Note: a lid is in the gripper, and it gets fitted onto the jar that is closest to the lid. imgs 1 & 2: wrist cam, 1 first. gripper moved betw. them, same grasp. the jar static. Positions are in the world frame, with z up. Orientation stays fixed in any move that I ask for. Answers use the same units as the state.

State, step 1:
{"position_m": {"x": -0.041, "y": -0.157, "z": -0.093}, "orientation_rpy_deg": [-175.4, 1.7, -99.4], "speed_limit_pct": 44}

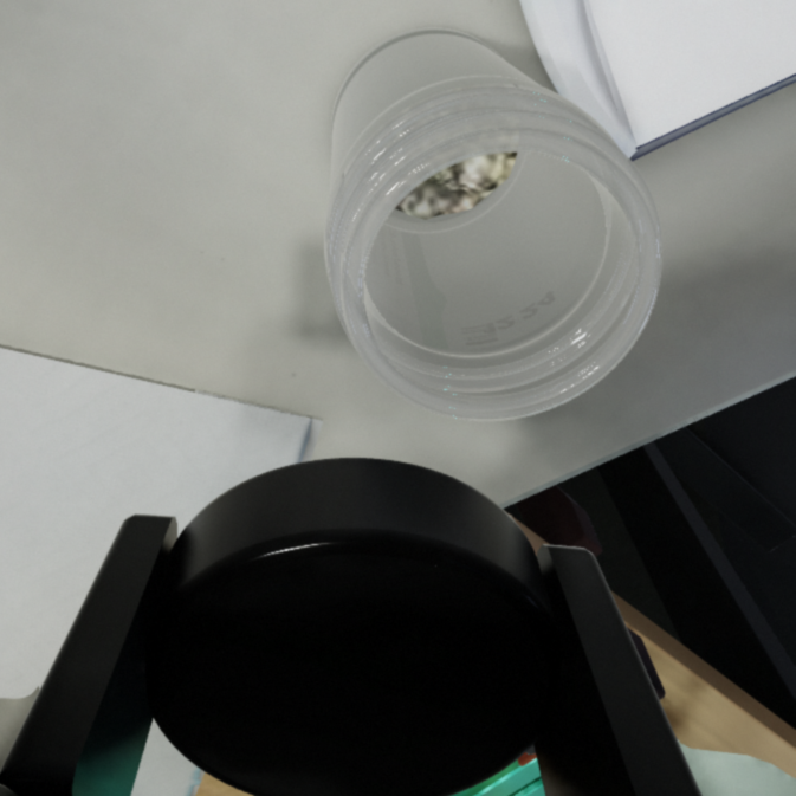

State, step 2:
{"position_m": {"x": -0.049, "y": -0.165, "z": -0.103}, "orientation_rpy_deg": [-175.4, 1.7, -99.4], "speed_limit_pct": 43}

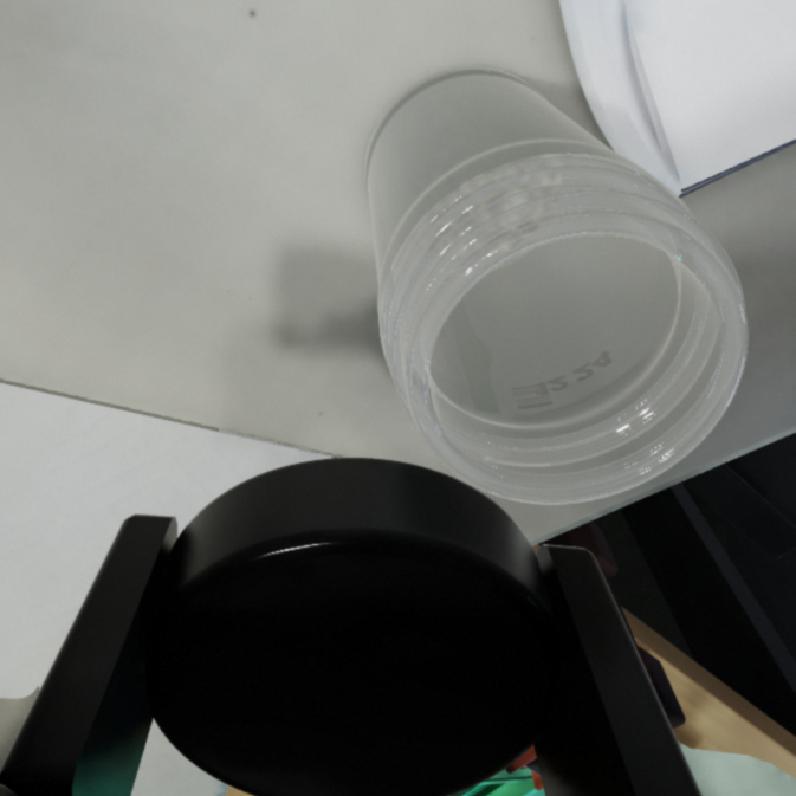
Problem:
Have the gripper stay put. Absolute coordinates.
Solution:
{"x": -0.049, "y": -0.165, "z": -0.103}

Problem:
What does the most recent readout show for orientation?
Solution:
[-175.4, 1.7, -99.4]

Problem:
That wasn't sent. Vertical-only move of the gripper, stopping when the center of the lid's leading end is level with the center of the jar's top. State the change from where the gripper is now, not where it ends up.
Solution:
{"x": 0.000, "y": 0.000, "z": -0.011}
